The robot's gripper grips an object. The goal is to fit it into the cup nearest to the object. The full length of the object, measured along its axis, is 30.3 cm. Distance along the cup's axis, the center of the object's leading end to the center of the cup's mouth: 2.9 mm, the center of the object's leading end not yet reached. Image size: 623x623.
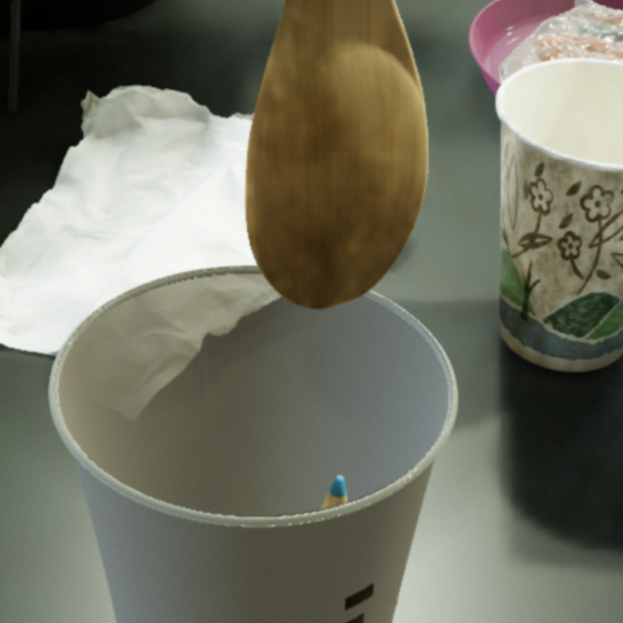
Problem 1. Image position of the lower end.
(335,300)

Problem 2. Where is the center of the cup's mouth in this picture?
(256,379)

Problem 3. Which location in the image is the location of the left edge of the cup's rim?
(58,372)

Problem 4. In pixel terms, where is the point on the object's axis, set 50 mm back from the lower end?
(330,129)

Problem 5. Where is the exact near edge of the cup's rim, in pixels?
(248,516)

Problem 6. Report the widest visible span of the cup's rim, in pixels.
391 px

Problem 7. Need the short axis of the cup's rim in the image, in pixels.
246 px

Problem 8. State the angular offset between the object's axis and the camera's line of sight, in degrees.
53°

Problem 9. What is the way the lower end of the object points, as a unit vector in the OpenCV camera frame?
[-0.03, 0.70, 0.71]

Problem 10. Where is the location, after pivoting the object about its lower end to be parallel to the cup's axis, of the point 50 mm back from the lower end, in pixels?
(345,127)

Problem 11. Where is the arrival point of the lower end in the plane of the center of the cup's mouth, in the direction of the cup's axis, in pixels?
(335,310)

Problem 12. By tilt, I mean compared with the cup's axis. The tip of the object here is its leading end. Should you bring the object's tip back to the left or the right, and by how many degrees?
The left, 4°

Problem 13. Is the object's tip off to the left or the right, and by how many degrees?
The right, 4°

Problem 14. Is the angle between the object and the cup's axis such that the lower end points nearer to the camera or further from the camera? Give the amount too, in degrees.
further, 2°

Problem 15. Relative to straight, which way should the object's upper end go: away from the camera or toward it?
Its upper end should go away from the camera.

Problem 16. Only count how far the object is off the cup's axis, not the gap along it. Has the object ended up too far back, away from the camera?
Yes
